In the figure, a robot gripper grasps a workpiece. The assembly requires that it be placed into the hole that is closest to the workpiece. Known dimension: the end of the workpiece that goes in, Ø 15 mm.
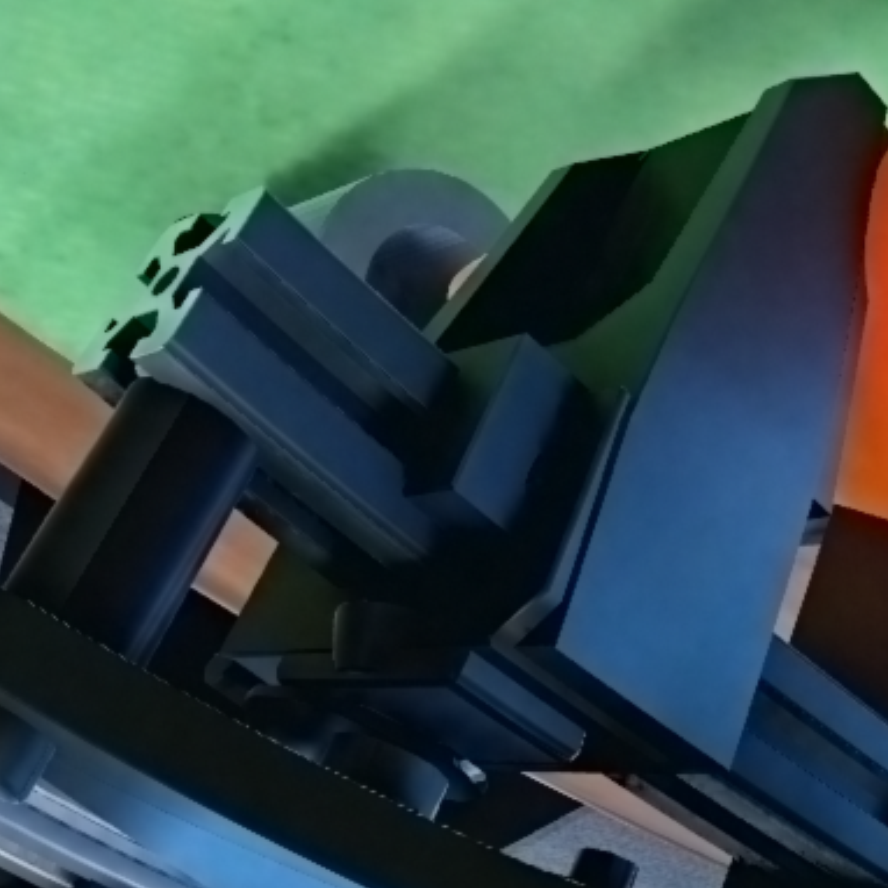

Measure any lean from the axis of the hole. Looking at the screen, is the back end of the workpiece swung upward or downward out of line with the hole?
downward

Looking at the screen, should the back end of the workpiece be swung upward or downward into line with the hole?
upward

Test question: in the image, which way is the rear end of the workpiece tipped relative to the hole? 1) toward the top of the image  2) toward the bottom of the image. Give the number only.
2

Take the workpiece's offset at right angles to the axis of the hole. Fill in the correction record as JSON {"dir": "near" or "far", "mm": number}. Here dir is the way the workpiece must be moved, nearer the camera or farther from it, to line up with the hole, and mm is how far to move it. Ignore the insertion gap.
{"dir": "near", "mm": 3.3}

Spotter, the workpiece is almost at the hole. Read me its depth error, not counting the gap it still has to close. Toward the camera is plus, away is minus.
-3.3 mm

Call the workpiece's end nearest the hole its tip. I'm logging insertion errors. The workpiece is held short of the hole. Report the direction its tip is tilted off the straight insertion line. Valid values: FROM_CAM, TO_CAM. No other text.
FROM_CAM
